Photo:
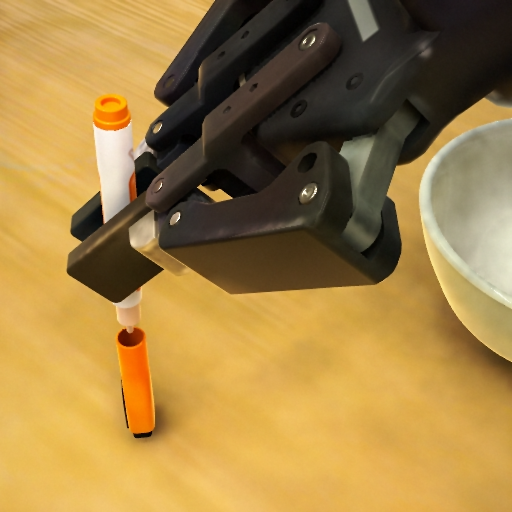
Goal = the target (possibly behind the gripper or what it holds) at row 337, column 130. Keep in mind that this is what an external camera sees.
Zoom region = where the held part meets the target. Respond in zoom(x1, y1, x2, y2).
zoom(80, 270, 180, 370)
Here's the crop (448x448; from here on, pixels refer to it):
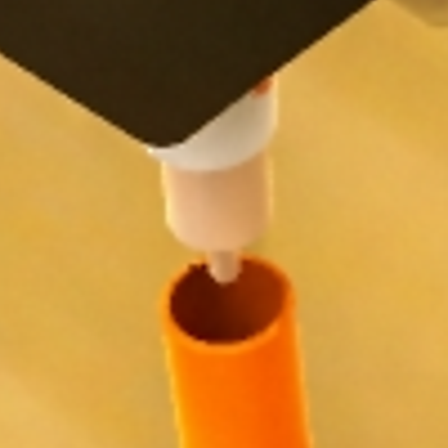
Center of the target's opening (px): (227, 300)
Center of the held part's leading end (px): (225, 278)
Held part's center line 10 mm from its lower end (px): (219, 189)
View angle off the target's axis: 42 deg
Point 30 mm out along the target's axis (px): (189, 23)
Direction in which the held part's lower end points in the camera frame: [-0.05, 0.73, 0.68]
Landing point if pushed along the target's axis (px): (228, 297)
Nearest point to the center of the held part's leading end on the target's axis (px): (224, 281)
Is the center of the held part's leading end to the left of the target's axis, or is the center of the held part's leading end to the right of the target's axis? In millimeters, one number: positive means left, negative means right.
-0.1
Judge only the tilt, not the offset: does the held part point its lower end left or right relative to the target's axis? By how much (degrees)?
Left, 2 deg
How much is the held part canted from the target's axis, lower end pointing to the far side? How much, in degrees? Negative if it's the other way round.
+1
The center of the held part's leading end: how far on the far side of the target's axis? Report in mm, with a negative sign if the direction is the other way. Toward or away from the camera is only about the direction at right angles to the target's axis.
+0.3
